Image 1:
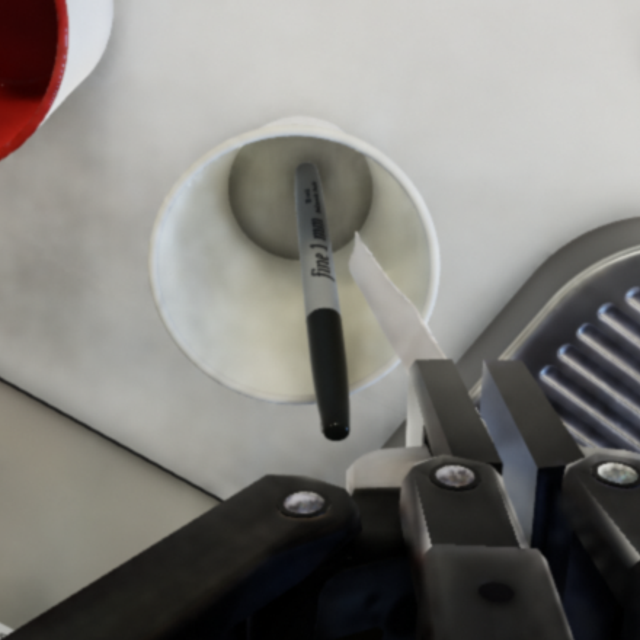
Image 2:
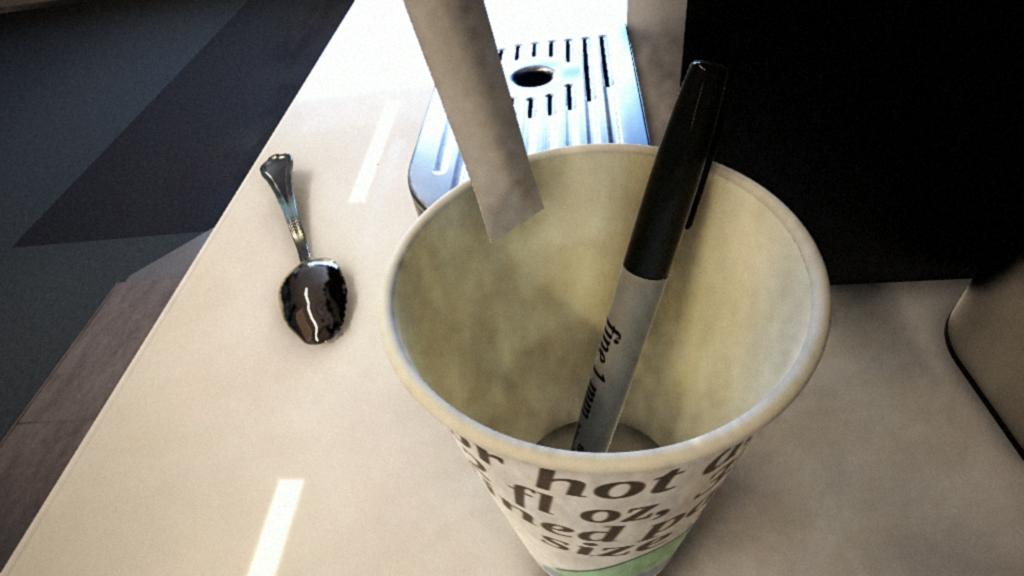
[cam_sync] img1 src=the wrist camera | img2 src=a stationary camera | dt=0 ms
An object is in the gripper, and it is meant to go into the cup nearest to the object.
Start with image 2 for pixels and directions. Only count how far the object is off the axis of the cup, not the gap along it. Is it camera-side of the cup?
No.
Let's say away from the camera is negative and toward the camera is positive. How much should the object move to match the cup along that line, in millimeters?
+13.4 mm
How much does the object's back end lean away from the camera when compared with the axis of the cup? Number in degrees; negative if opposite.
0
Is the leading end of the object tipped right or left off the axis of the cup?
right
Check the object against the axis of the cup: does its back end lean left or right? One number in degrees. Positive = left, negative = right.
7
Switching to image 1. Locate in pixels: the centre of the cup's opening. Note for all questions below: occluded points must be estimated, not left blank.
(292, 272)
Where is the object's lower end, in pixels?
(356, 255)
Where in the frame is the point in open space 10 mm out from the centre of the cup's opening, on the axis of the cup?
(291, 282)
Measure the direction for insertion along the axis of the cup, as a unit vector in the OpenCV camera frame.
[0.05, -0.36, 0.93]
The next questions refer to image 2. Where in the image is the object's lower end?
(517, 225)
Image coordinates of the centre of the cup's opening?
(592, 262)
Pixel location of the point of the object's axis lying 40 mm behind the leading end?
(461, 50)
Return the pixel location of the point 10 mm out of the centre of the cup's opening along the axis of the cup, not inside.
(591, 225)
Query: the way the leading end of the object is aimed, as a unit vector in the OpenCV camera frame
[0.25, 0.67, 0.69]
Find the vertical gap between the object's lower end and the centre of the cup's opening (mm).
0.9 mm
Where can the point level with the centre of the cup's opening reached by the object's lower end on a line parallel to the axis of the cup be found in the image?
(518, 228)
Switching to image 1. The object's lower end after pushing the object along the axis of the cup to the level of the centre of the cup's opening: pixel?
(356, 255)
